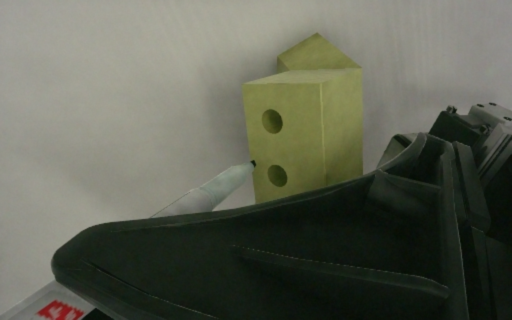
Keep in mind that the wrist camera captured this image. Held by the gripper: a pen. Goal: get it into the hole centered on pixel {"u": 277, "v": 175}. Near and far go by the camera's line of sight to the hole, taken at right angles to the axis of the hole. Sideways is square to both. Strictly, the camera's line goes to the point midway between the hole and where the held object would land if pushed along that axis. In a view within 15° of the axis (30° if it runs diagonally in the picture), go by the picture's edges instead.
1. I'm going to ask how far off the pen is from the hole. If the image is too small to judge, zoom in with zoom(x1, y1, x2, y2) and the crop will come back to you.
zoom(190, 80, 310, 200)
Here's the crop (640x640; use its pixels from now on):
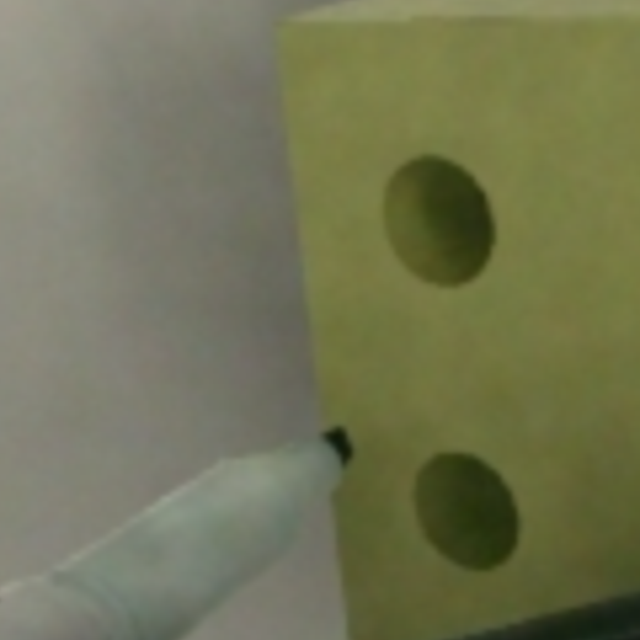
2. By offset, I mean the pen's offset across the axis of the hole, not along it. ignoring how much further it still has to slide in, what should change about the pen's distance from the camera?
make it closer
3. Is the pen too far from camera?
Yes
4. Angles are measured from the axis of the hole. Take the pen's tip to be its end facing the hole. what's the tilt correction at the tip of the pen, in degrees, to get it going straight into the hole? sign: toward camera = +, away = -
+3°
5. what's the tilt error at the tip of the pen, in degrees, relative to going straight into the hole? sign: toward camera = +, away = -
-3°
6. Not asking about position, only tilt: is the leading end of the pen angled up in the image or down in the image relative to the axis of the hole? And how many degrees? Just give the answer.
Up, 4°
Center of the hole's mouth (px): (465, 511)
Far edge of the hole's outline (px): (424, 534)
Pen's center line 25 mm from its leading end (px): (140, 591)
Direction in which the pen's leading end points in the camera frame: [0.52, -0.37, 0.77]
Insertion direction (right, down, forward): [0.60, -0.33, 0.73]
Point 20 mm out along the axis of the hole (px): (295, 623)
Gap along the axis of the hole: 2.0 mm
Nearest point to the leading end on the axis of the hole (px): (450, 521)
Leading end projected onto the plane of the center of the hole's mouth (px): (361, 433)
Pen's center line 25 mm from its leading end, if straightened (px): (111, 573)
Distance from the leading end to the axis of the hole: 10.1 mm
